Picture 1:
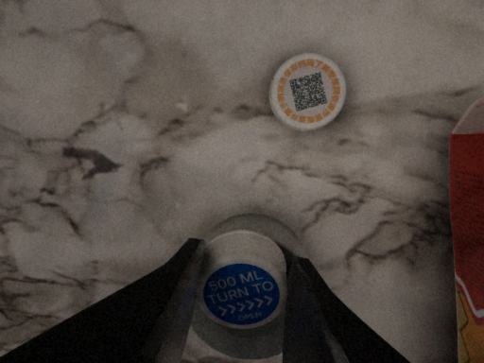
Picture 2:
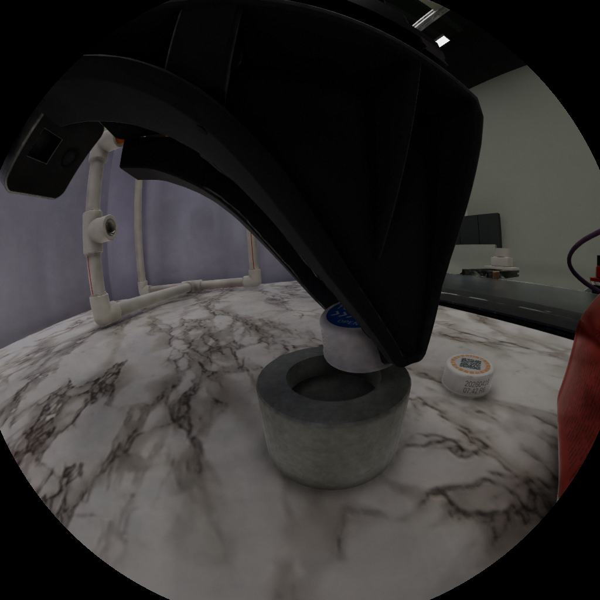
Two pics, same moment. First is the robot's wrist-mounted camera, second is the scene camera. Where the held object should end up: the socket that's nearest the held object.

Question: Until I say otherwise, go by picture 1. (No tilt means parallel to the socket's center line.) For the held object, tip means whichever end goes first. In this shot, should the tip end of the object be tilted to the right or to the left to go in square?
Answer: It should be tilted to the right.
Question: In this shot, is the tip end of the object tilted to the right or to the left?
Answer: It's tilted to the left.
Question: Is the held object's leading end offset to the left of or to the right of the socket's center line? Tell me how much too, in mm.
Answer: Left, 3.7 mm
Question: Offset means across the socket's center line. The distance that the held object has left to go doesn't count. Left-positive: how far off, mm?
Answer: 3.7 mm
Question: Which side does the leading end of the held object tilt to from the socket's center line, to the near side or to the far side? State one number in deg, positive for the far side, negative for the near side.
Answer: -11.2
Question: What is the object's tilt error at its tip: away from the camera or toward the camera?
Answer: The tip is off by 11.2° toward the camera.
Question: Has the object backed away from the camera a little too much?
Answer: No
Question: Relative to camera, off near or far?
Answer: Near
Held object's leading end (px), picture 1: (242, 267)
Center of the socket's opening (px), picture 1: (247, 300)
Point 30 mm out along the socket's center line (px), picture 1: (240, 352)
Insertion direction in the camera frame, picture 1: [0.09, -0.17, 0.98]
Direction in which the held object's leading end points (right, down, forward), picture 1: [0.03, -0.37, 0.93]
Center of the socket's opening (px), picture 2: (333, 373)
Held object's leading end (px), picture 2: (364, 347)
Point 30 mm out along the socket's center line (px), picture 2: (331, 284)
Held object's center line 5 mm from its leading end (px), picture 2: (363, 335)
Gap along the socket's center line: 5.1 mm
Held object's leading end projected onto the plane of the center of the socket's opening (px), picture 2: (364, 359)
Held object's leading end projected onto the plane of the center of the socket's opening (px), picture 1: (243, 261)
